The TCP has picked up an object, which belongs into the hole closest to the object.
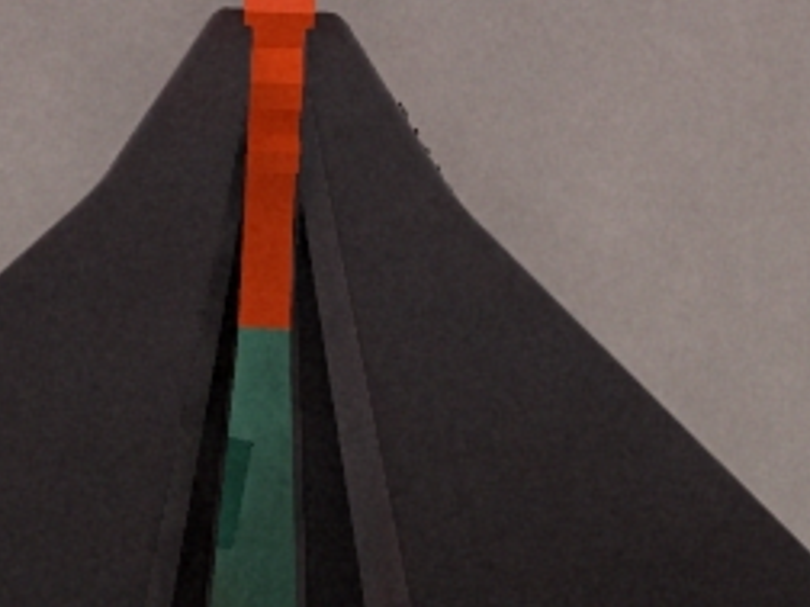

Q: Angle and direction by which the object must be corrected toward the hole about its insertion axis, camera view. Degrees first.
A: 8.3° clockwise

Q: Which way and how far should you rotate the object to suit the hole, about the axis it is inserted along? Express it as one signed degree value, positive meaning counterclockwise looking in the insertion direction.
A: -8.3°

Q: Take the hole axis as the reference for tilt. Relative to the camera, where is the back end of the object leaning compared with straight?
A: Toward the camera

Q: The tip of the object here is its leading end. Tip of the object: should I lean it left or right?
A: Left.

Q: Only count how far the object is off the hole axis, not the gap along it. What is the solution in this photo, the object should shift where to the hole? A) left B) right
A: A

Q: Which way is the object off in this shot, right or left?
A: It's off to the right.

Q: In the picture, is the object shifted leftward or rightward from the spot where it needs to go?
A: It's shifted rightward.

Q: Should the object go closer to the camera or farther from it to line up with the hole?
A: Closer

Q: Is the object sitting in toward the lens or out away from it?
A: out
